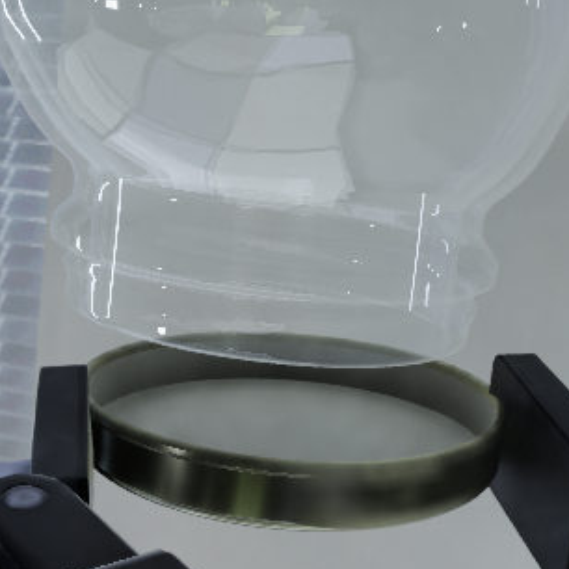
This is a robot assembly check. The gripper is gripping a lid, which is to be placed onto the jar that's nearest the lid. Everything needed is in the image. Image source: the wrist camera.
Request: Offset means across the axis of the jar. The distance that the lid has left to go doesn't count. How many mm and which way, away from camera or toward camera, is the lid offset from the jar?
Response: 10 mm away from the camera.

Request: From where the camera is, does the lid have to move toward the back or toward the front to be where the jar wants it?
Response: front

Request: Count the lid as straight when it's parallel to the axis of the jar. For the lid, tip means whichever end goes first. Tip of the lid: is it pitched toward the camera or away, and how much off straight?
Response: Toward, 2°

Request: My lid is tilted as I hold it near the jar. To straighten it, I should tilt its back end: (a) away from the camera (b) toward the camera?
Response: b

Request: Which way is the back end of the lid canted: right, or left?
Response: It's canted right.

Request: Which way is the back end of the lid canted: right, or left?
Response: It's canted right.

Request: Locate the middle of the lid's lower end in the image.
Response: (292, 384)

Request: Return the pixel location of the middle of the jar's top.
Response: (266, 315)

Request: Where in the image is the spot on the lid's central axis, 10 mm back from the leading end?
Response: (287, 445)

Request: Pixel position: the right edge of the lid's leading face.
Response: (504, 399)

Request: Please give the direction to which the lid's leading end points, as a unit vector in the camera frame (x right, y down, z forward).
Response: [0.03, -0.98, -0.21]

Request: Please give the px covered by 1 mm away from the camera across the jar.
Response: 1.4

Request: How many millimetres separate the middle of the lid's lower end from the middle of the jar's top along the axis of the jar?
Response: 12 mm

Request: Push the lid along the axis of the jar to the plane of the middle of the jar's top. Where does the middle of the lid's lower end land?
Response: (302, 306)
